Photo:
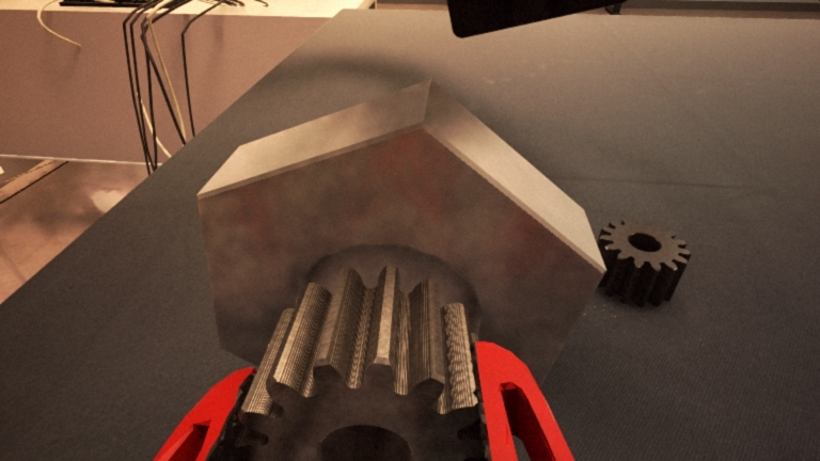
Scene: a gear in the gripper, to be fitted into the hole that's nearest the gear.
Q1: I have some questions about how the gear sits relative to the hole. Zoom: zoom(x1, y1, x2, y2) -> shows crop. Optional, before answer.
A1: zoom(190, 0, 650, 460)
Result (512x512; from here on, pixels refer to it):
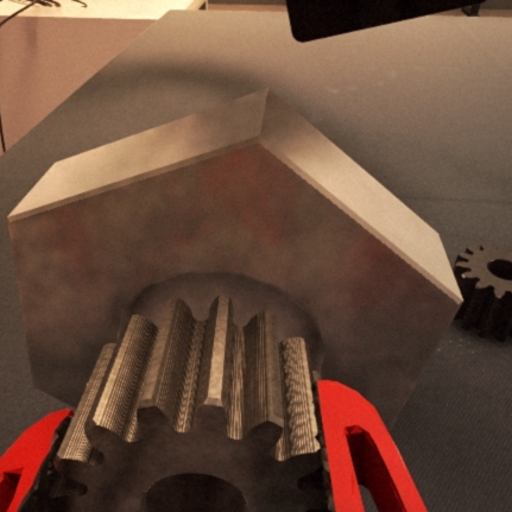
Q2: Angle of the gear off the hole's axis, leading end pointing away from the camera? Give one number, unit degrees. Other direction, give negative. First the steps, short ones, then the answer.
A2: If it were straight, the gear would be seen about 52° from end-on
It's seen about 42° from end-on
Its back end leans 52 - 42 = 10° nearer to the camera, so its leading end points further from the camera
Final answer: 10
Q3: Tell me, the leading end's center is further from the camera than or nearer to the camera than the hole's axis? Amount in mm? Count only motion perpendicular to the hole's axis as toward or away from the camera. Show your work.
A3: Leading end at (208, 388), hole at (219, 351)
Gap along the axis ≈ 12.7 mm
Pushed straight in, it lands at (218, 339)
Its miss has a component of 11.5 px nearer to the camera
Scale that way ≈ 3.27 px/mm
Offset = 11.5 / 3.27 = 3.5 mm
Final answer: Nearer, 3.5 mm
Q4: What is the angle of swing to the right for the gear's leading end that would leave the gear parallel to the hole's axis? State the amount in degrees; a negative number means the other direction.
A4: 3
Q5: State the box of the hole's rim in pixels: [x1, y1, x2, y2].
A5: [117, 270, 324, 415]
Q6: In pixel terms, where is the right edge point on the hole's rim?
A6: (321, 370)
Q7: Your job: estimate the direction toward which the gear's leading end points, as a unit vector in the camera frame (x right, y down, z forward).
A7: [0.02, -0.46, 0.89]
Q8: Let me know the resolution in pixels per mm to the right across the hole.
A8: 4.7
